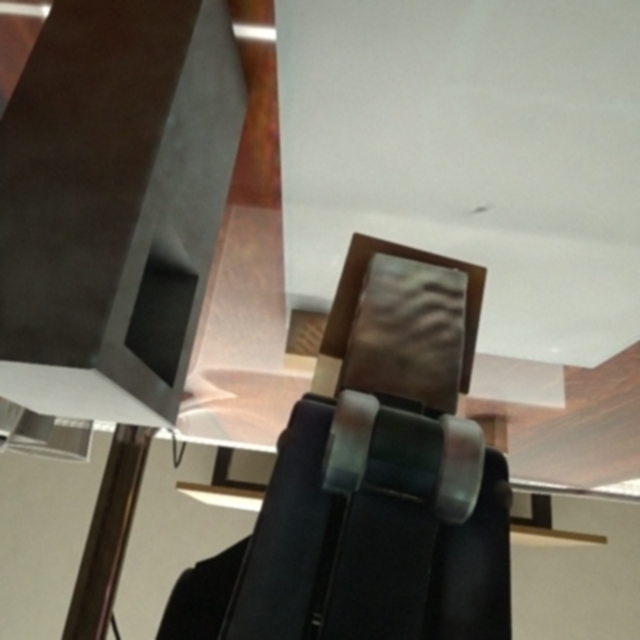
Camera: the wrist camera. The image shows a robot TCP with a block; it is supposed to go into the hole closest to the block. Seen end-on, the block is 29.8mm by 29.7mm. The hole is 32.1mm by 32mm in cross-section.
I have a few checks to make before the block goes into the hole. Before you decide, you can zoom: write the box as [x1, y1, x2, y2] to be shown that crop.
[60, 90, 380, 410]
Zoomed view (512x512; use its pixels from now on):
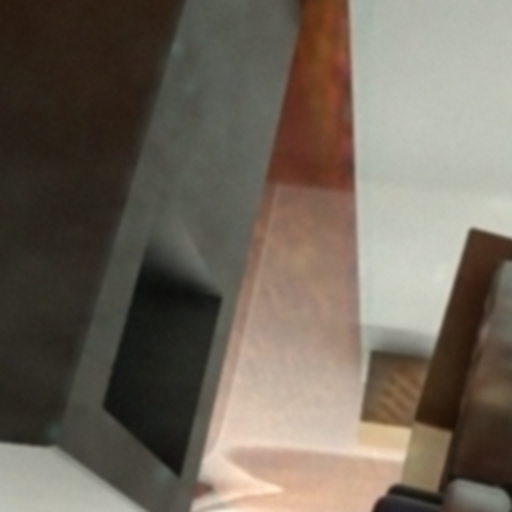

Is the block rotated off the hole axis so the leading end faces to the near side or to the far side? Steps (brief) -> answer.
If it were straight, the block would be seen about 85° from end-on
It's seen about 89° from end-on
Its back end leans 89 - 85 = 4° to the far side, so its leading end points to the near side
So: Near side

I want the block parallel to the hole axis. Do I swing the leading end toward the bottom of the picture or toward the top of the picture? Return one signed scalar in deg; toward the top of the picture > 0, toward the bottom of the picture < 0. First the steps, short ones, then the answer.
Leading end at (431, 367)
10 mm back along its center line: (499, 385)
If it were straight, that would be at (501, 373)
The difference has a component of 12.6 px toward the bottom of the picture
At about 7.03 px/mm, that's 12.6 / 7.03 = 1.8 mm
Its back end leans asin(1.8 / 10) = 10° that way, so its leading end points toward the top of the picture
So: -10

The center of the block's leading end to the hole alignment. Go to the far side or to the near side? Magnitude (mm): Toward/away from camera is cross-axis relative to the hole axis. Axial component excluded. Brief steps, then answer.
Leading end at (431, 367), hole at (172, 342)
Gap along the axis ≈ 37.9 mm
Pushed straight in, it lands at (176, 344)
Its miss has a component of 4.3 px to the far side
Scale that way ≈ 2.55 px/mm
Offset = 4.3 / 2.55 = 1.7 mm
So: 1.7 mm to the near side

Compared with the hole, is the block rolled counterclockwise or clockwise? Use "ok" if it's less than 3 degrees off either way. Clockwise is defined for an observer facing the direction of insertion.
Clockwise

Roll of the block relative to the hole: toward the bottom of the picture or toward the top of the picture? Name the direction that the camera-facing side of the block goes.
Up

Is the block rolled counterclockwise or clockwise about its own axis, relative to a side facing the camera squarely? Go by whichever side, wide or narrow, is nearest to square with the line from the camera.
Clockwise
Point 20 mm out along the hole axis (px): (306, 354)
